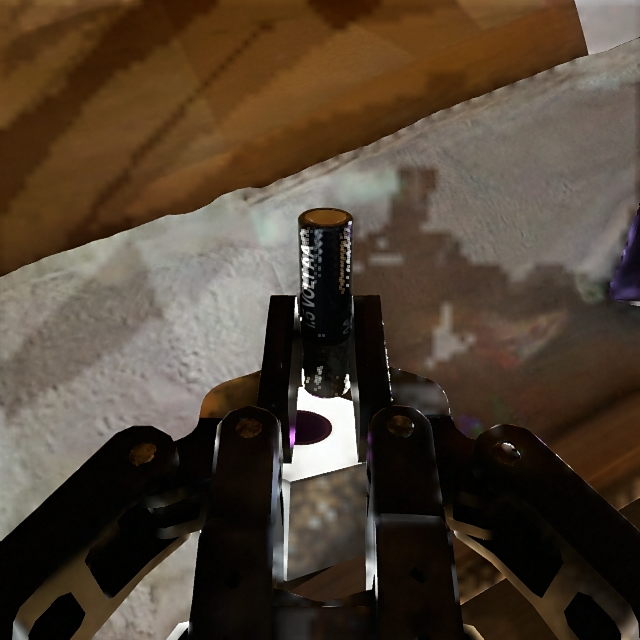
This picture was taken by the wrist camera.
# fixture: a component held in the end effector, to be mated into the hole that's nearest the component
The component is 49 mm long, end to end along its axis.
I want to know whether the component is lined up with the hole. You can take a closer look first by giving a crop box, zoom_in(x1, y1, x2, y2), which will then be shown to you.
zoom_in(130, 180, 450, 500)
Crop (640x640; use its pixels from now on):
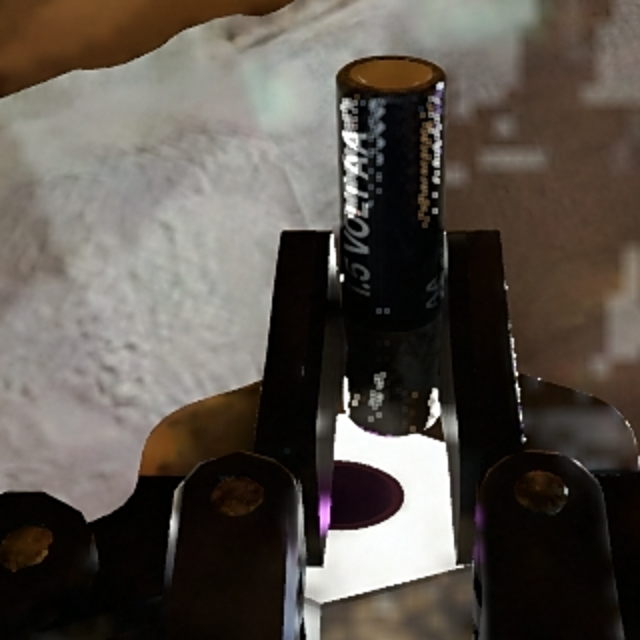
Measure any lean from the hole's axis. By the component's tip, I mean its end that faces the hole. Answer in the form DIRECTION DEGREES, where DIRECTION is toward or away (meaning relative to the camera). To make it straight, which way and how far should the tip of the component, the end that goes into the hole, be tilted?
toward 11
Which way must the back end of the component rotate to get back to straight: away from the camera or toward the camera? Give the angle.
Away from the camera, 11°
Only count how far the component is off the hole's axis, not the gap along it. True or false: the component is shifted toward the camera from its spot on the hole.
False
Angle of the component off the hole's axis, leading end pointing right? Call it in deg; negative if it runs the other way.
1
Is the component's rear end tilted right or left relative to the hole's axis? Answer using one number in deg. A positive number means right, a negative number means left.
-1
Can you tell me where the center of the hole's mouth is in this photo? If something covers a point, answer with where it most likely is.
[339, 493]
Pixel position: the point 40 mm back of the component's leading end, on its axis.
[402, 146]
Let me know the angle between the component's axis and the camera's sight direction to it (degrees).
53°
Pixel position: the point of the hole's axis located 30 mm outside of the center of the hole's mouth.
[347, 291]
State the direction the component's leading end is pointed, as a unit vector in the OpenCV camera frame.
[-0.02, 0.87, 0.50]
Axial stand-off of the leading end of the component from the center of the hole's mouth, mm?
11.7 mm
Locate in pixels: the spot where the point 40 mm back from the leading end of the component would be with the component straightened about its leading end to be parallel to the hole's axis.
[409, 128]
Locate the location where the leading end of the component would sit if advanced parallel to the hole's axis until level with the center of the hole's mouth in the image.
[388, 489]
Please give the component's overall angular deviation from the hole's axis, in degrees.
11°
